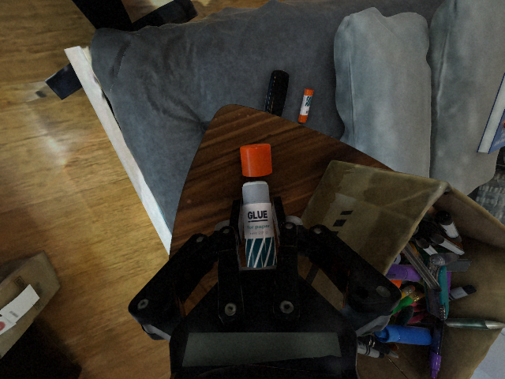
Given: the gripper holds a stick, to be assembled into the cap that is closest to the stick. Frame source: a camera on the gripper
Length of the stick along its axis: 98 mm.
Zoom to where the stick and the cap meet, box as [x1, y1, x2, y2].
[170, 130, 340, 300]
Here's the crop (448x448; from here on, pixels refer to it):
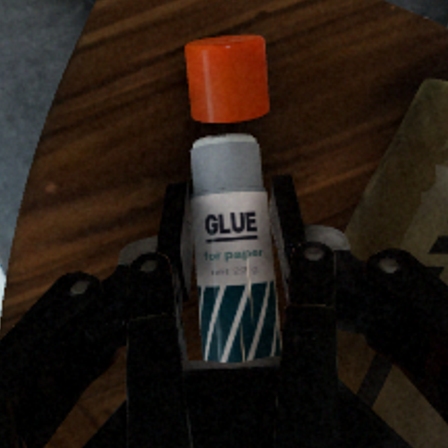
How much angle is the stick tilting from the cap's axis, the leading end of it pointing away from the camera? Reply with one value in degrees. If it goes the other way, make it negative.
26
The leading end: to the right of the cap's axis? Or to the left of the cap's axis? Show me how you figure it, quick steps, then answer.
Leading end at [224, 139], cap at [230, 112]
Gap along the axis ≈ 9.2 mm
Pushed straight in, it lands at [221, 114]
Its miss has a component of 8.9 px to the left
Scale that way ≈ 2.87 px/mm
Offset = 8.9 / 2.87 = 3.1 mm
Final answer: left
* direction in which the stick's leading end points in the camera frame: [-0.08, -0.99, 0.15]
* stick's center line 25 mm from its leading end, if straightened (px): [230, 204]
